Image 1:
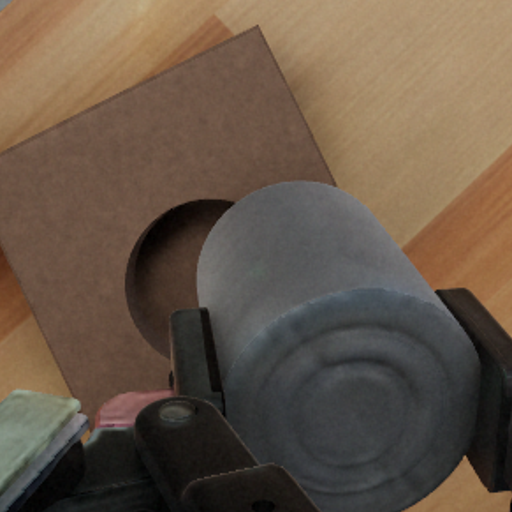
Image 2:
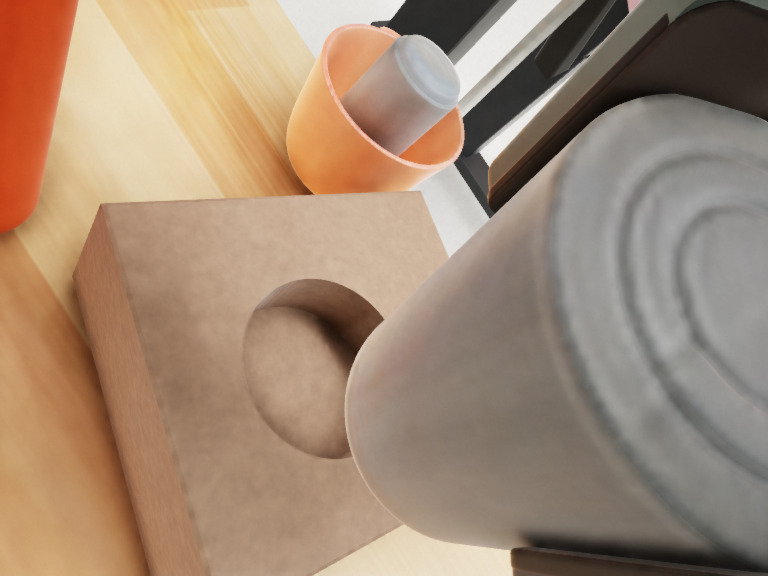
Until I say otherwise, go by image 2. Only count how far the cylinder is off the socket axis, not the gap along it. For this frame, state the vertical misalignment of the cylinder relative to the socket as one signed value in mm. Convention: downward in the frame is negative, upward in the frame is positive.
-20.5 mm
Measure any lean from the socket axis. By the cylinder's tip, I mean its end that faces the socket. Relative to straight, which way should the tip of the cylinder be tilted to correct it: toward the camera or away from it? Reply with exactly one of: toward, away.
toward
